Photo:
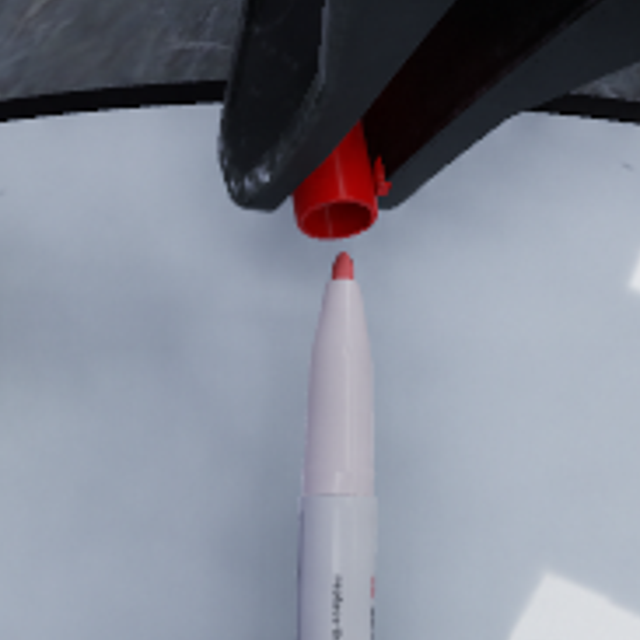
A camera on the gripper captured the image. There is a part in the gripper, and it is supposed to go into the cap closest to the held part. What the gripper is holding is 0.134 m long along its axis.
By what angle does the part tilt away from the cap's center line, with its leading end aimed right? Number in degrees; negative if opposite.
11
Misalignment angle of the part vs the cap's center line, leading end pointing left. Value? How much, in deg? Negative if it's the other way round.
-11
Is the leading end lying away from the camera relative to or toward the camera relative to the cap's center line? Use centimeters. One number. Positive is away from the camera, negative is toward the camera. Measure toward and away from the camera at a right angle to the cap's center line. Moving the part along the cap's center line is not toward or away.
0.28
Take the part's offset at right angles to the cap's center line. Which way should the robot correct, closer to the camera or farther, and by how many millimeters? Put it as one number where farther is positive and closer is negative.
-2.8 mm
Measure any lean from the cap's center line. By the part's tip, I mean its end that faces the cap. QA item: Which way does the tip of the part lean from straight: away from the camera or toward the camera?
The tip leans 12° toward the camera.
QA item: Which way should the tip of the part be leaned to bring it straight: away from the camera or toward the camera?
The tip should be leaned 12° away from the camera.
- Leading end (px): [343, 252]
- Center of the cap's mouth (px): [337, 220]
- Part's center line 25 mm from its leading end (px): [339, 437]
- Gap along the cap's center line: 0.36 cm
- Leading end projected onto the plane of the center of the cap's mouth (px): [339, 230]
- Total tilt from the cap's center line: 16 degrees
